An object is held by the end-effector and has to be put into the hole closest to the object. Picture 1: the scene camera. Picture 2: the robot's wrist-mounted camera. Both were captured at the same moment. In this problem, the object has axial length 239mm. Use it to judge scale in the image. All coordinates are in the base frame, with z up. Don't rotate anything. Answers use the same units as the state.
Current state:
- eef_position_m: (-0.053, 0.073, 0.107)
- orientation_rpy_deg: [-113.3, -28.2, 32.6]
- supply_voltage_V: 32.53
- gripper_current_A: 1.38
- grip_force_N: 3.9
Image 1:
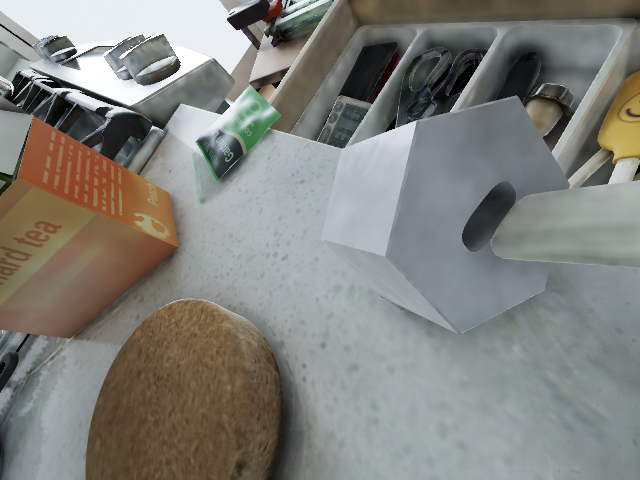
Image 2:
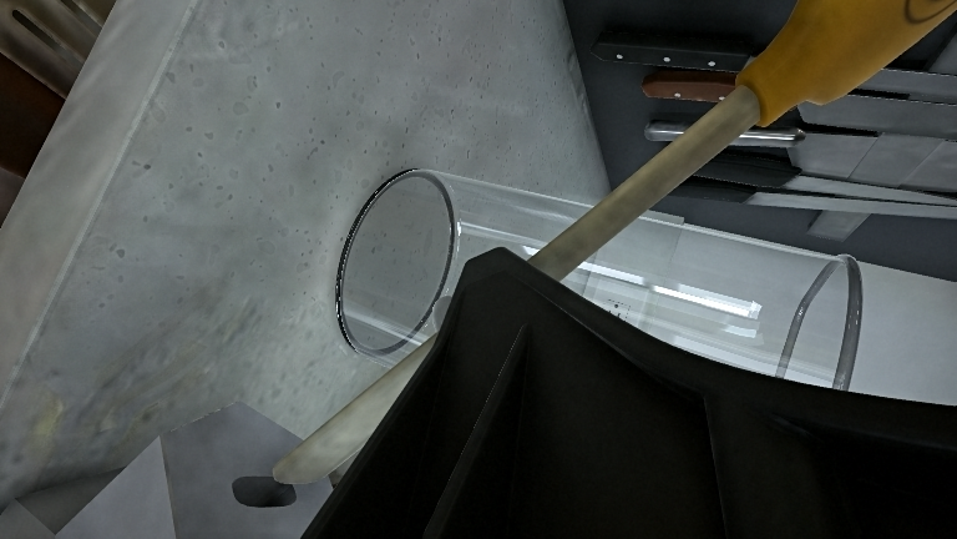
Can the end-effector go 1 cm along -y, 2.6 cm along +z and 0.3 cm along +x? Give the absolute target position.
(-0.050, 0.063, 0.133)
